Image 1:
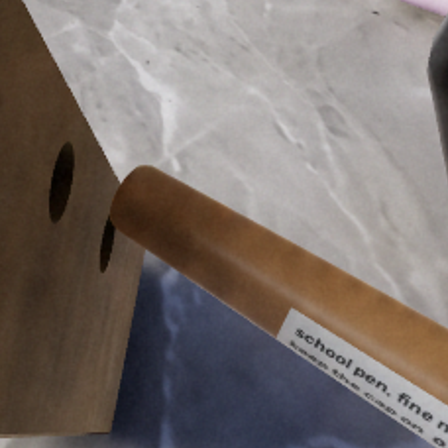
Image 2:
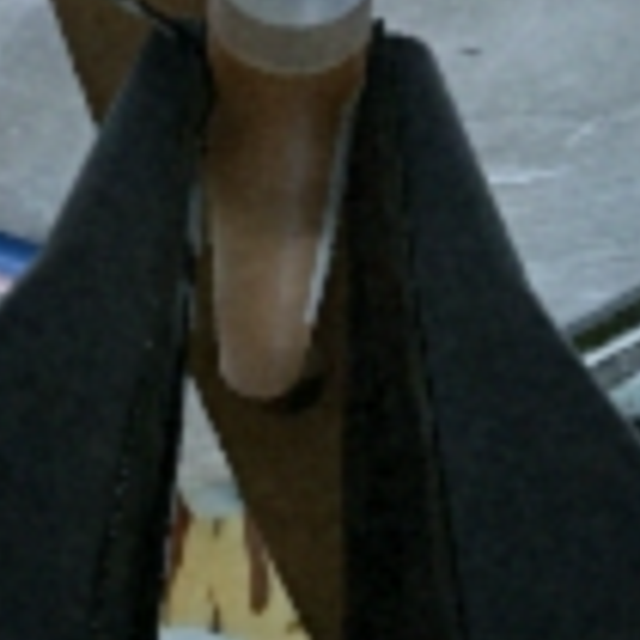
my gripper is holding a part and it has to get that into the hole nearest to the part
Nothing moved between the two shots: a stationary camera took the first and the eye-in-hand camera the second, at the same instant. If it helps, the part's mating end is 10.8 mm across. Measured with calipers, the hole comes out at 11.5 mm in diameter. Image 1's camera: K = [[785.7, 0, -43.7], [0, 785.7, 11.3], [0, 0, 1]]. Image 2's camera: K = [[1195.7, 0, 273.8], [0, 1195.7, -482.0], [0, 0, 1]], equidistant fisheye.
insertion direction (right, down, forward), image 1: [-0.91, -0.12, 0.40]
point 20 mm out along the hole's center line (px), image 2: [231, 339]
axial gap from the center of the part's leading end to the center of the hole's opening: 9 mm
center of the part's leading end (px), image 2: [260, 368]
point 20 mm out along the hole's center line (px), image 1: [210, 213]
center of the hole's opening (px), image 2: [283, 377]
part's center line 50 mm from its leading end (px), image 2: [277, 181]
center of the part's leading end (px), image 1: [123, 190]
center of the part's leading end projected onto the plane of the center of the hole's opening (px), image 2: [281, 382]
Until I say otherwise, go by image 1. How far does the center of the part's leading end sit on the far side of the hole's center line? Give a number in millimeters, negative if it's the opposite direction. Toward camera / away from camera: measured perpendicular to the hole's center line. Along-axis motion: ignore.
-1
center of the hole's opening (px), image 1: [62, 182]
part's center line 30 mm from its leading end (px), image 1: [347, 328]
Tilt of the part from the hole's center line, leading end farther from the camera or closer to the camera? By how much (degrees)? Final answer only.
farther, 7°
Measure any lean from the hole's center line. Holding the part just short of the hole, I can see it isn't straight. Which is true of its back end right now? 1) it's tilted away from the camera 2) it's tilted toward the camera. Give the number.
2
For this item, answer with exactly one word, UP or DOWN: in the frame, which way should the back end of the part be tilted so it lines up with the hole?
UP
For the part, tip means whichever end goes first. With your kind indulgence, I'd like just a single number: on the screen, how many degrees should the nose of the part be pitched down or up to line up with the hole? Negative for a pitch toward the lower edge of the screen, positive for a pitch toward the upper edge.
-20°
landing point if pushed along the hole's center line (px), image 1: [61, 177]
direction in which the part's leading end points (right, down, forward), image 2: [-0.04, 0.87, 0.48]
